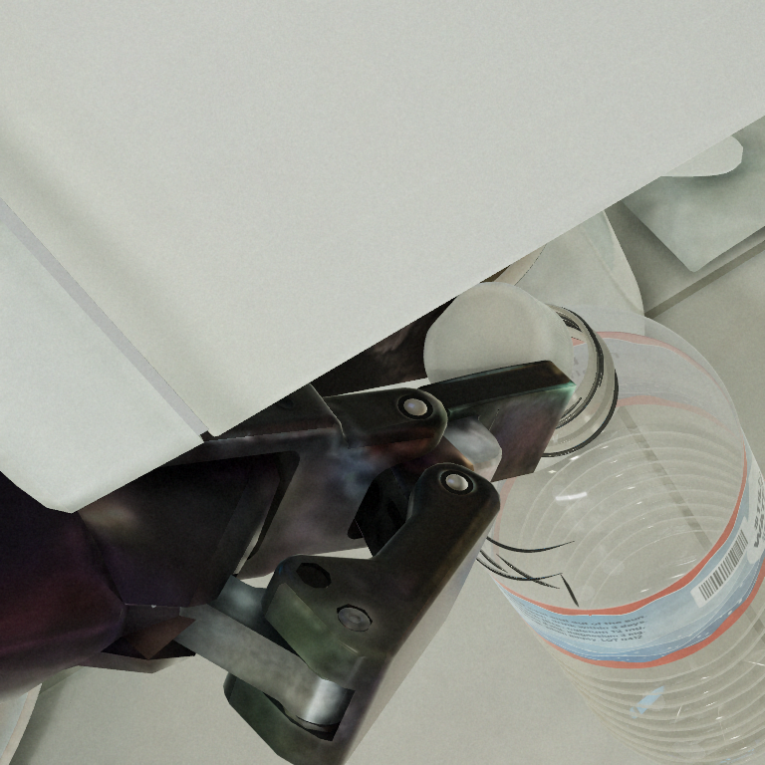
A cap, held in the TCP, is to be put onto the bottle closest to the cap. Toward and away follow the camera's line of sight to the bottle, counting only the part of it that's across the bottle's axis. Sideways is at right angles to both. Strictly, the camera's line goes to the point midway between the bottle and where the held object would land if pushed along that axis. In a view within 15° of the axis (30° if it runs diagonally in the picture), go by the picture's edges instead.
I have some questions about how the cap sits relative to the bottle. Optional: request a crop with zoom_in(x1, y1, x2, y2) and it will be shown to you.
zoom_in(400, 260, 650, 510)
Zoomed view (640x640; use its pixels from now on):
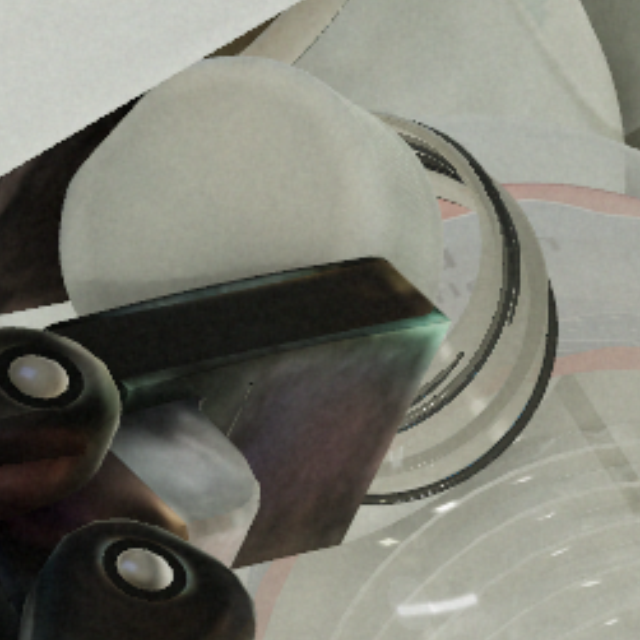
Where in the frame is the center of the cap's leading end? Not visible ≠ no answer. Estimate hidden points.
(281, 266)
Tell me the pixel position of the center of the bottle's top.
(335, 255)
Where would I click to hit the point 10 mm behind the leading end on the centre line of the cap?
(228, 228)
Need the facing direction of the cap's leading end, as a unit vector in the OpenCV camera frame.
[0.42, 0.27, 0.87]
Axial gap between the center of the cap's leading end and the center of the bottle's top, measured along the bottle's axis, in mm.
2.9 mm
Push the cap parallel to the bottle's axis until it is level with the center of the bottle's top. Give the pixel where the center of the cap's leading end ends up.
(290, 281)
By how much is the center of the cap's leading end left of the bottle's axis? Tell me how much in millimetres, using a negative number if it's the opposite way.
+3.8
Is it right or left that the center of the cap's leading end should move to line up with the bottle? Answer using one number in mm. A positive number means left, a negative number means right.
-3.8
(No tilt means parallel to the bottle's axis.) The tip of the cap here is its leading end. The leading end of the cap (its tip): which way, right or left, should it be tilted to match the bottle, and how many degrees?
Left, 10.8°
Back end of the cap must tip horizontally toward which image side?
Right
